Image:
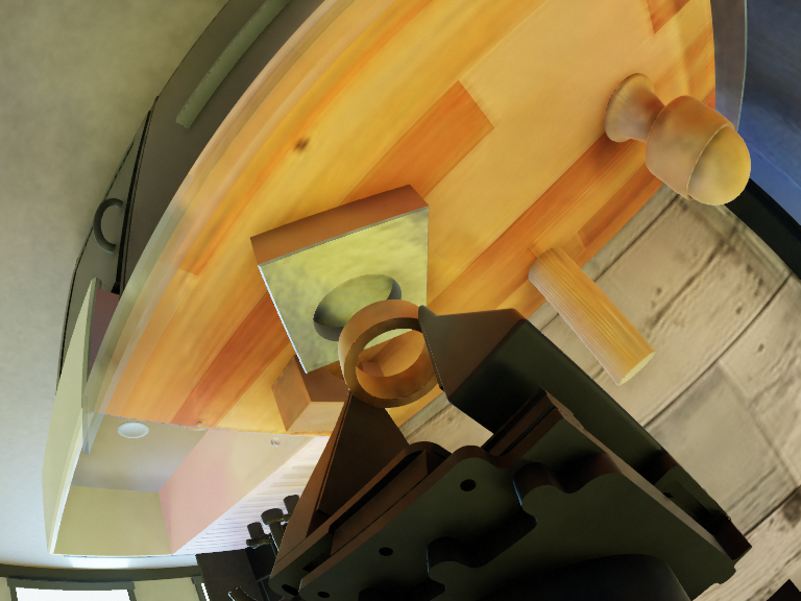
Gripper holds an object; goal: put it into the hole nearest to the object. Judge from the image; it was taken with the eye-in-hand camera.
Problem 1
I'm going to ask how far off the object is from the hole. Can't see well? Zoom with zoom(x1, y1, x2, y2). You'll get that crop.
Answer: zoom(280, 230, 460, 410)
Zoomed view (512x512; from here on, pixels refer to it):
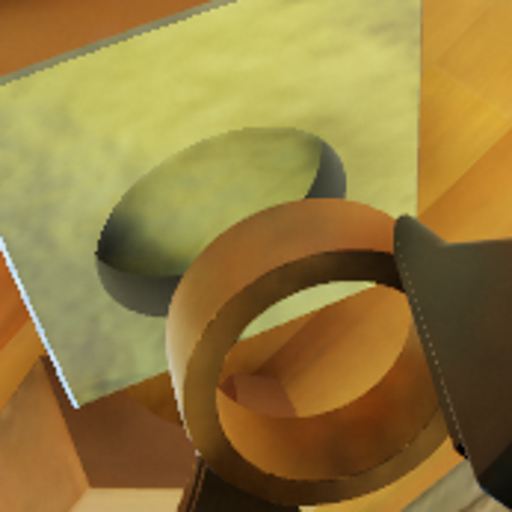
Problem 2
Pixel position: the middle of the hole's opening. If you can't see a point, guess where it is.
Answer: (224, 228)
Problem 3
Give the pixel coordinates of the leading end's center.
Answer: (306, 327)
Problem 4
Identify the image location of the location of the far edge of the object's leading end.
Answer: (356, 425)
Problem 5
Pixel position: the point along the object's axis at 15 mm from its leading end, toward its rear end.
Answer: (334, 386)
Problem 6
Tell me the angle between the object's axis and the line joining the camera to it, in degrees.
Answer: 34.0 degrees
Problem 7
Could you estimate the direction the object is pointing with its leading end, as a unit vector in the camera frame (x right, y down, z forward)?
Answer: [-0.27, -0.41, 0.87]
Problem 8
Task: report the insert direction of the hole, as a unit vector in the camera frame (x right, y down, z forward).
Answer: [-0.43, -0.69, 0.58]
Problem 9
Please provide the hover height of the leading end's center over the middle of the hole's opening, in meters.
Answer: 0.0222 m
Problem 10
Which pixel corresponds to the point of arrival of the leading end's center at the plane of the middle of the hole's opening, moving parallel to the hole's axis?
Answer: (245, 216)
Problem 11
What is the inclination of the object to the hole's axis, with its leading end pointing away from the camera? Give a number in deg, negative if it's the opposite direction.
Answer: 25.2
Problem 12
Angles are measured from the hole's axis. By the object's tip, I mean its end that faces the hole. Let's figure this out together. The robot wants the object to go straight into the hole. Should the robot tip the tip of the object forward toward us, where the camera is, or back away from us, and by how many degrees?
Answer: Forward toward us, 25.2 degrees.
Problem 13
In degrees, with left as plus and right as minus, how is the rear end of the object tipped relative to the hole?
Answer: +2.4°
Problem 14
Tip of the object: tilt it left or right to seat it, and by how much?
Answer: Left by 2.4°
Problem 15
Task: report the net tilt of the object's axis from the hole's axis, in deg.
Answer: 25.3 degrees
